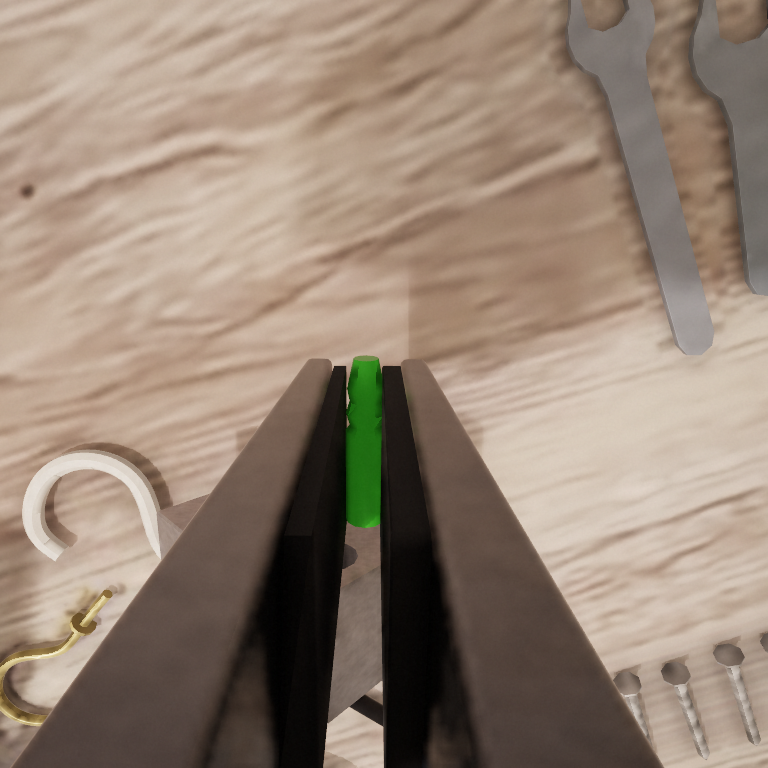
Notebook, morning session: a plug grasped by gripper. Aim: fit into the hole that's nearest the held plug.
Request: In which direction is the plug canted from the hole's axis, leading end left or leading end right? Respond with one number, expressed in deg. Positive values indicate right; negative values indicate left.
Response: 0
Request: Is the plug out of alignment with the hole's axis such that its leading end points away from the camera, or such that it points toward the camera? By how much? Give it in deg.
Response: Away, 1 deg
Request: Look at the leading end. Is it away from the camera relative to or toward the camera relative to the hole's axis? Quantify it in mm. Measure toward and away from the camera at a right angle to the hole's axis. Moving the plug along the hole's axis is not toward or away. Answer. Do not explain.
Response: Toward, 6.5 mm
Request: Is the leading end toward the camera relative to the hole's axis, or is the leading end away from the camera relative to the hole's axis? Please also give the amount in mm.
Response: Toward, 6.5 mm
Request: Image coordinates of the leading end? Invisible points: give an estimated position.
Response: (365,517)
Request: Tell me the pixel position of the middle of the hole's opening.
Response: (333,555)
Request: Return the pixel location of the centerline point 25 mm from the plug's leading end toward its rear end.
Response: (365,376)
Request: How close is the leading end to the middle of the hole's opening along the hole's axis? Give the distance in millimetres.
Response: 11.5 mm
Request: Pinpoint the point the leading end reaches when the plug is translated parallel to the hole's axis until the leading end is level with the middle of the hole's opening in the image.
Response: (364,576)
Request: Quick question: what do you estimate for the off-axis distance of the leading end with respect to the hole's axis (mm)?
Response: 8.6 mm
